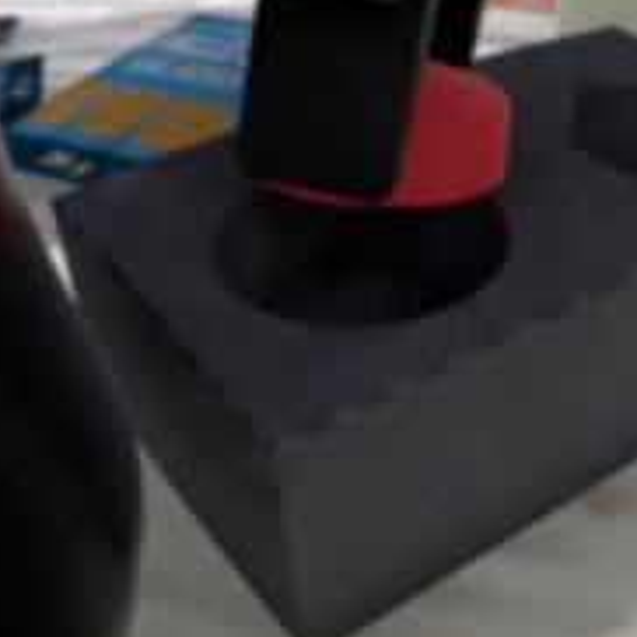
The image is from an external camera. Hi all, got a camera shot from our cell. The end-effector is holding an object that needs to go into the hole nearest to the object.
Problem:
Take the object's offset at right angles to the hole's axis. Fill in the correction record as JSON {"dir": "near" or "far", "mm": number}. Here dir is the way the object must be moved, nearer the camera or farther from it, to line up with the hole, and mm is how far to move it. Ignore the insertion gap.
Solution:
{"dir": "near", "mm": 15}
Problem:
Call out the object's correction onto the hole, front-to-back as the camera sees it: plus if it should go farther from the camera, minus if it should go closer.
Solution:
-15 mm
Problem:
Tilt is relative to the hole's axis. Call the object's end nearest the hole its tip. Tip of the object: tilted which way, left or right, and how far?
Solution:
4° to the left
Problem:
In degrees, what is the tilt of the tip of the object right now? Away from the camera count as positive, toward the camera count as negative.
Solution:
-9°
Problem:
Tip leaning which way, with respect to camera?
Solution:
Toward the camera.
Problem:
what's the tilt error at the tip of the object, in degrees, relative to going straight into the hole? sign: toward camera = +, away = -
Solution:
+9°
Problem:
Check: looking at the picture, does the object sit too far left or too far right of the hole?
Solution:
Too far right
